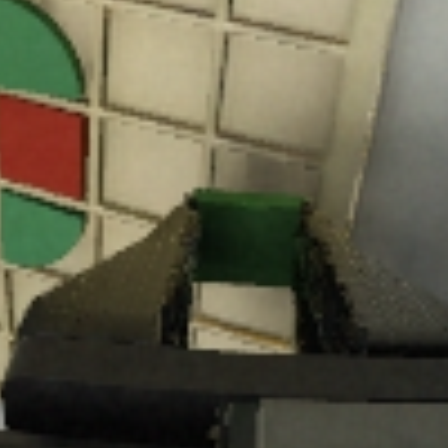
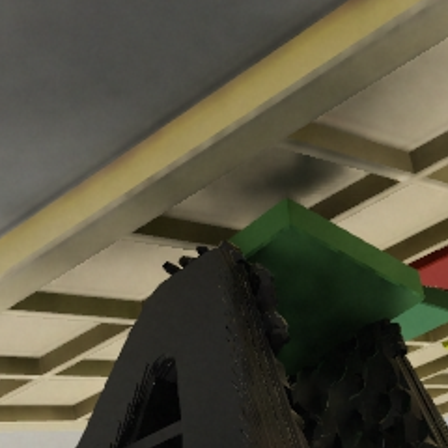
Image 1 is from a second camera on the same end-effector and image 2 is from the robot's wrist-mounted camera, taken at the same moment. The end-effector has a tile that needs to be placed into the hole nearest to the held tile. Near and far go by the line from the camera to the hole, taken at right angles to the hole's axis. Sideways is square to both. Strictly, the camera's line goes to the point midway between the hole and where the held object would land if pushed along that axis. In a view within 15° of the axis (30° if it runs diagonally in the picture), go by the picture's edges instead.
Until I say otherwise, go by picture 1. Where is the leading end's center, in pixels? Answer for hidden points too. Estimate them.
[246, 233]

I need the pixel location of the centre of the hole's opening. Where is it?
[261, 206]

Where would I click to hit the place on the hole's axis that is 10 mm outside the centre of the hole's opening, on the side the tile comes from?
[248, 229]

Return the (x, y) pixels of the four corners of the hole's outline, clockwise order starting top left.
[212, 144], [324, 172], [307, 265], [202, 236]

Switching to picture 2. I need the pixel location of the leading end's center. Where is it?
[288, 282]

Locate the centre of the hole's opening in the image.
[268, 206]

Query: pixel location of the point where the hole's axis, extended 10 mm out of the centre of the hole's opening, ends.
[284, 272]

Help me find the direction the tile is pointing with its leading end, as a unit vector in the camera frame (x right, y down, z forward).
[-0.11, -0.74, 0.67]

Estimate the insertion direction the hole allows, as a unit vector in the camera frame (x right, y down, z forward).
[-0.23, -0.89, 0.40]

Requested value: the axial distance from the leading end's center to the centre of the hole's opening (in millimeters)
11.5

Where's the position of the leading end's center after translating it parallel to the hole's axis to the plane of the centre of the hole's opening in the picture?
[270, 205]

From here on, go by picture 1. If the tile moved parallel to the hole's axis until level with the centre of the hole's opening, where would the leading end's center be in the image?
[260, 207]

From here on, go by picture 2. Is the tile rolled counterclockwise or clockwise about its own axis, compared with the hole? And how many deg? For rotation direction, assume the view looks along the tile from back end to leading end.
0°

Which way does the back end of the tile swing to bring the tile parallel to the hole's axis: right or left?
right

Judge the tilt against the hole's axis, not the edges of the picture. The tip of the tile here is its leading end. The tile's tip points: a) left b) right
b

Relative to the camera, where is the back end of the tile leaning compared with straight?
Toward the camera

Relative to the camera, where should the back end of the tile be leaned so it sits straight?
Away from the camera
